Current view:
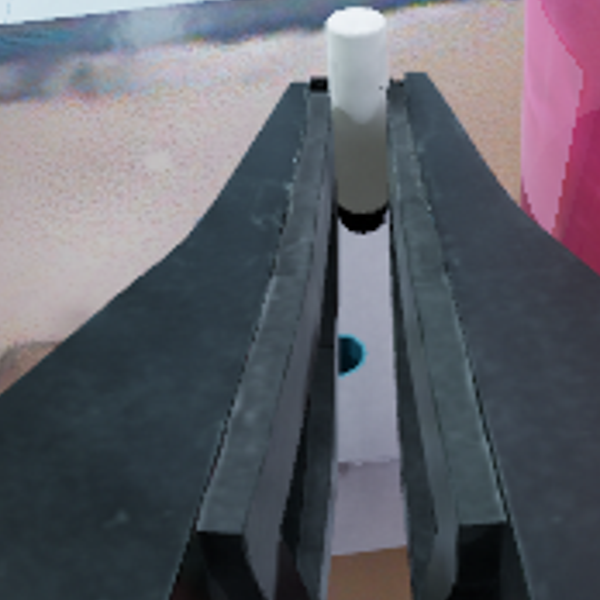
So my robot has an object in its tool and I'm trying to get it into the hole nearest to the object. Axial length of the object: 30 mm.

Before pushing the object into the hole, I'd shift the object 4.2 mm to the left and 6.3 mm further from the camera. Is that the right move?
Yes. It's already straight, so go ahead.
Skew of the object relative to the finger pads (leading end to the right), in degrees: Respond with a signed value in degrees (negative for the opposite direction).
0
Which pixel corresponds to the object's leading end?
(362, 228)
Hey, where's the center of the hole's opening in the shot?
(337, 355)
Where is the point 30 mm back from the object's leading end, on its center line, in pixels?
(354, 21)
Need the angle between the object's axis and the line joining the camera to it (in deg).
48°
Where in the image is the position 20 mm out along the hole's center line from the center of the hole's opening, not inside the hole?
(332, 265)
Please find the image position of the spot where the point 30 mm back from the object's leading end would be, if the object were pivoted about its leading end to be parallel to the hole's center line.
(357, 18)
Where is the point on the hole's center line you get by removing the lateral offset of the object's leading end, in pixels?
(329, 200)
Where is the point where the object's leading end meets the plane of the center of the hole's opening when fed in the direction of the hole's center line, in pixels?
(366, 384)
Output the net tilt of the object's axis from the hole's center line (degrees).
1°
